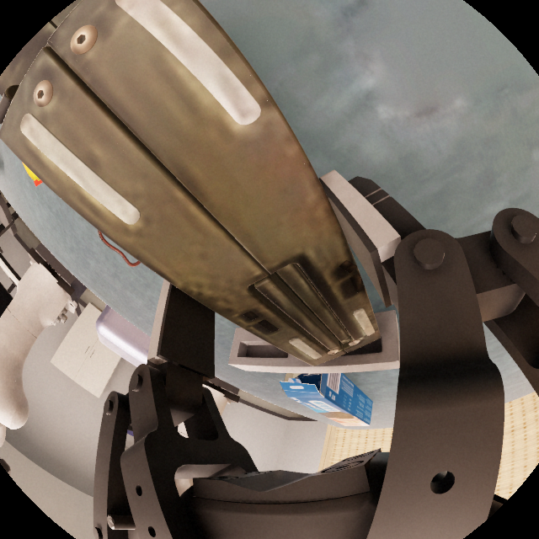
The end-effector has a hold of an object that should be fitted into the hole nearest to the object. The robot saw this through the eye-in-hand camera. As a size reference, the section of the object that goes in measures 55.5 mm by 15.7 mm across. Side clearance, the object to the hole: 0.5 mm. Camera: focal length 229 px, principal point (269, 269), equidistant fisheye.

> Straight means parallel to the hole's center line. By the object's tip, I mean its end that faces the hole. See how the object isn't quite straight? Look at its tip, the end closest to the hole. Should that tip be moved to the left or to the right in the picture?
Right

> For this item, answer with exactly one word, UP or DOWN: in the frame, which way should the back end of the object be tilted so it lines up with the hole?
UP

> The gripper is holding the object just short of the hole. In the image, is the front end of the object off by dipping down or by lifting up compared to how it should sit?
up

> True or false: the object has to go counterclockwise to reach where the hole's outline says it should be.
False.

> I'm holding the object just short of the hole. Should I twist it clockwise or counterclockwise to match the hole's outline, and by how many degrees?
Clockwise, 20 degrees.

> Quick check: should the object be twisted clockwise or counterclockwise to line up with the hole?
clockwise
